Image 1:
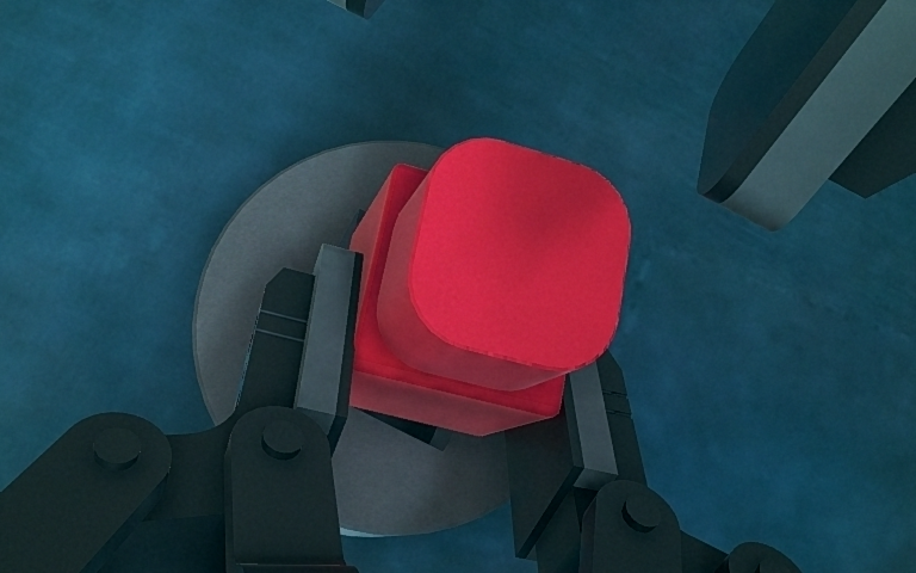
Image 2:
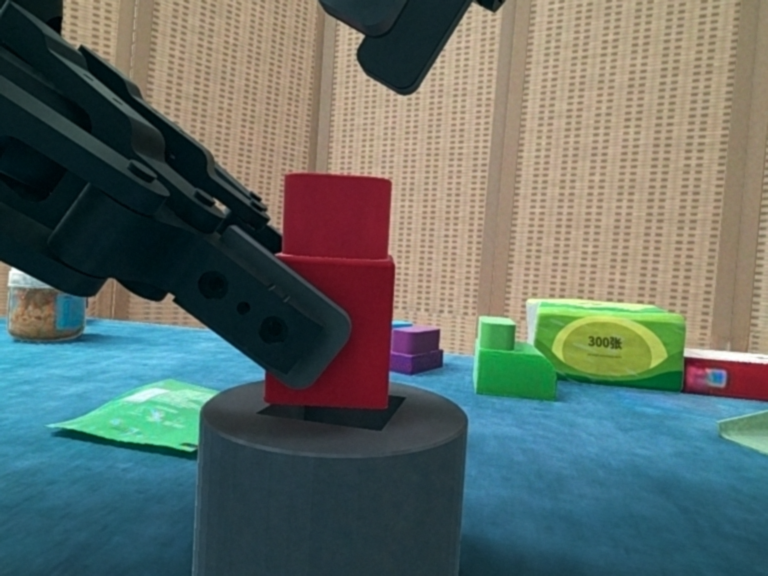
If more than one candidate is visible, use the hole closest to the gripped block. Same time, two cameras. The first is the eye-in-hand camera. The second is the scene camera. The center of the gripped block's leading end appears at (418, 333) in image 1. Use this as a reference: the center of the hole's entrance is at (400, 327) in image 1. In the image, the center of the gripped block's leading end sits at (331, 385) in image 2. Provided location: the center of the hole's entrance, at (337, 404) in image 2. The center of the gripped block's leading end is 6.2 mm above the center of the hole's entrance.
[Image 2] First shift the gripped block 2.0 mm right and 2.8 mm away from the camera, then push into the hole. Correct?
No. Swing the gripped block's top 5° away from the camera, pivoting on its lower end. Turn it 14° clockwise, as seen from its top. Then make that move, and push it straight in.
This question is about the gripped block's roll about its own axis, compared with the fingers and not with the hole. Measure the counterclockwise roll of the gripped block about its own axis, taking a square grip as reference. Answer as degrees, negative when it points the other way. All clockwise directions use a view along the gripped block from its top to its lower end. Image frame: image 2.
-1
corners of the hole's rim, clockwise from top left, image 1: (358, 208), (519, 289), (443, 452), (273, 367)
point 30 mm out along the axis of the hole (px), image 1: (423, 287)
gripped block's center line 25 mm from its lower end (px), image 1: (455, 305)
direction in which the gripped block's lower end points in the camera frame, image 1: [-0.27, 0.22, 0.94]
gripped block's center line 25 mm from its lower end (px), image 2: (335, 299)
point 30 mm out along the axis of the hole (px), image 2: (343, 302)
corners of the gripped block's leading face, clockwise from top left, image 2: (287, 366), (386, 371), (387, 409), (263, 403)
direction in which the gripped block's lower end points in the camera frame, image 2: [-0.05, 0.99, 0.13]
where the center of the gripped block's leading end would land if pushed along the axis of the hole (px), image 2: (330, 407)
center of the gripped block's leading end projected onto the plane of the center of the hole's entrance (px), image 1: (413, 339)
